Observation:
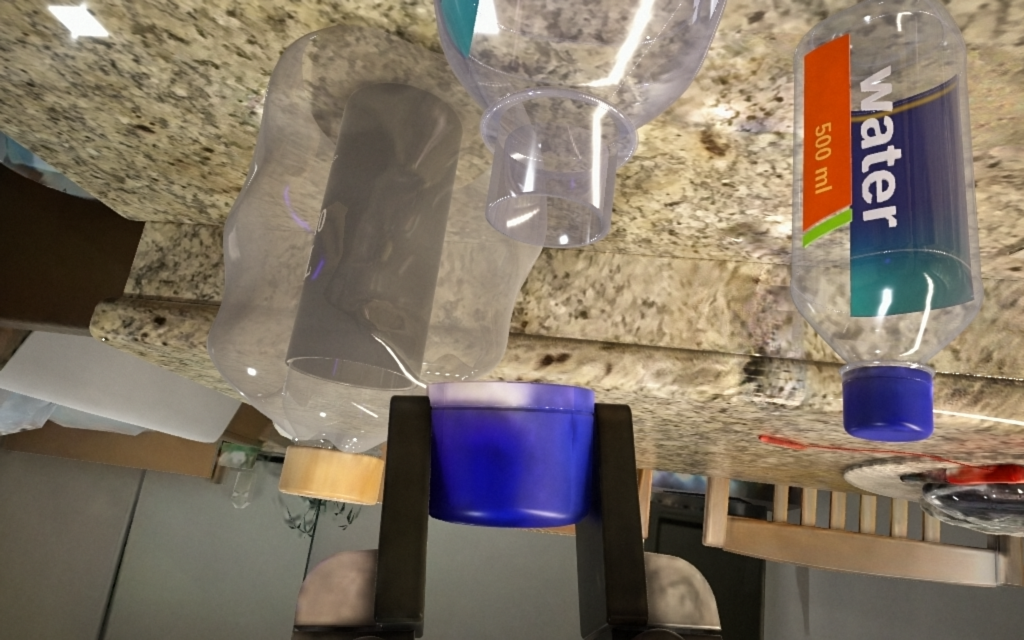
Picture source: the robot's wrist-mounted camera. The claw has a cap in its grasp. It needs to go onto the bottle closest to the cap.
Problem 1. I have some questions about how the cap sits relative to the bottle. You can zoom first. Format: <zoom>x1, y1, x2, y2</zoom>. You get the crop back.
<zoom>350, 30, 820, 500</zoom>
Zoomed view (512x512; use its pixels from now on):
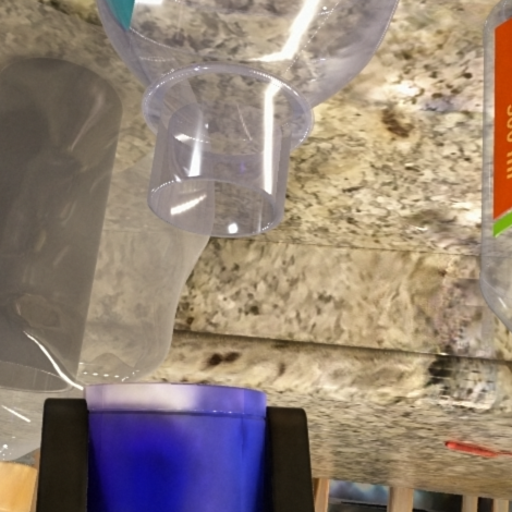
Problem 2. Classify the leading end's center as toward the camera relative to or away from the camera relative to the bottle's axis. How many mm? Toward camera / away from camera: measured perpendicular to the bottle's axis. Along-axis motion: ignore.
toward, 2 mm
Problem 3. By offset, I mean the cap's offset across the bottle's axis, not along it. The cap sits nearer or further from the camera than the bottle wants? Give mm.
Nearer, 2 mm.
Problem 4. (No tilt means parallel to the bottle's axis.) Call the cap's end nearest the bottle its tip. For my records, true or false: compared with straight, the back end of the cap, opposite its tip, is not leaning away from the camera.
False
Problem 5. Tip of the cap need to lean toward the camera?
No
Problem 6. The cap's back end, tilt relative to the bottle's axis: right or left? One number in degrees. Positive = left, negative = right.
-6
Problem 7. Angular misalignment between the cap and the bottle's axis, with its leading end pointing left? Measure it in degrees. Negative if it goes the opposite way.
6
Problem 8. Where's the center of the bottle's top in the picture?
[215, 208]
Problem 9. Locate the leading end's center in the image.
[174, 390]
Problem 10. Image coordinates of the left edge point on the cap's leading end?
[83, 387]
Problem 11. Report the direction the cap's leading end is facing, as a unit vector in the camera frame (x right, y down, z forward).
[0.03, -0.98, 0.18]
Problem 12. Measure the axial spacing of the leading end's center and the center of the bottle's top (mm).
35 mm
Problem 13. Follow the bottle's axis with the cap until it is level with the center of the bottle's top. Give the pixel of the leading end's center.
[199, 202]
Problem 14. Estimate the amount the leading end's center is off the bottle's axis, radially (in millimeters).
3 mm
